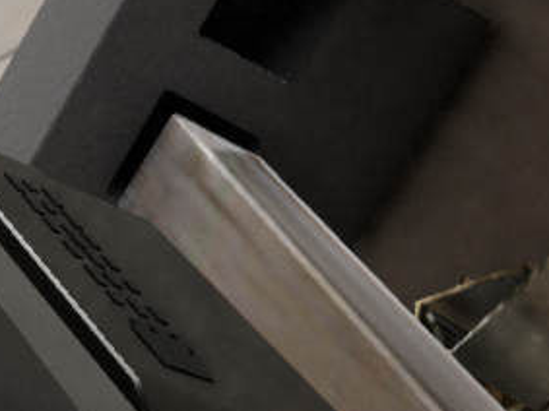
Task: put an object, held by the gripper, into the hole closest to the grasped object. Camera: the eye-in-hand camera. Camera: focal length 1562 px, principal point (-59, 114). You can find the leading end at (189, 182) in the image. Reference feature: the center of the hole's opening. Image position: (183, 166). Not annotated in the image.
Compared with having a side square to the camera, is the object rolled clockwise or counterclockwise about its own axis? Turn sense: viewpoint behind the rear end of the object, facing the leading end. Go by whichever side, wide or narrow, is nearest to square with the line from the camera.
counterclockwise
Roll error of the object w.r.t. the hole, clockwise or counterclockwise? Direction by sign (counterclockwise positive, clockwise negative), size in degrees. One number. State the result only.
0
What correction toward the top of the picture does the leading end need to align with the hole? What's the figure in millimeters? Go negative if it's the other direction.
1.1
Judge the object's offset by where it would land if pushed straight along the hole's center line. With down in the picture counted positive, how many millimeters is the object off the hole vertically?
1.1 mm
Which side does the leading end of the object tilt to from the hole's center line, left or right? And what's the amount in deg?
2° right
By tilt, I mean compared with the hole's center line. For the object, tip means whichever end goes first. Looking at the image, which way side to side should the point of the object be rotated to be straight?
Left
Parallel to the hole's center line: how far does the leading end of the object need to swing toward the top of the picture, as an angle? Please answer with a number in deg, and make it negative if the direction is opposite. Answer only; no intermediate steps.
-3
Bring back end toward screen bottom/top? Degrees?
Toward screen top, 3°
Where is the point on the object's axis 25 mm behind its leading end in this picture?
(227, 229)
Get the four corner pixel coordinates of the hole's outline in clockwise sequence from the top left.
(165, 87), (262, 139), (201, 242), (104, 193)
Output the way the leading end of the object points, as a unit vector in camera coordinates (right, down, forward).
[-0.14, -0.32, 0.94]
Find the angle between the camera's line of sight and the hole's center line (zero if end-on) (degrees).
26
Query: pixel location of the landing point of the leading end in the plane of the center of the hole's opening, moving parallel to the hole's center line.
(178, 171)
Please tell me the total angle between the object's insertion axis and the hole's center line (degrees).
4
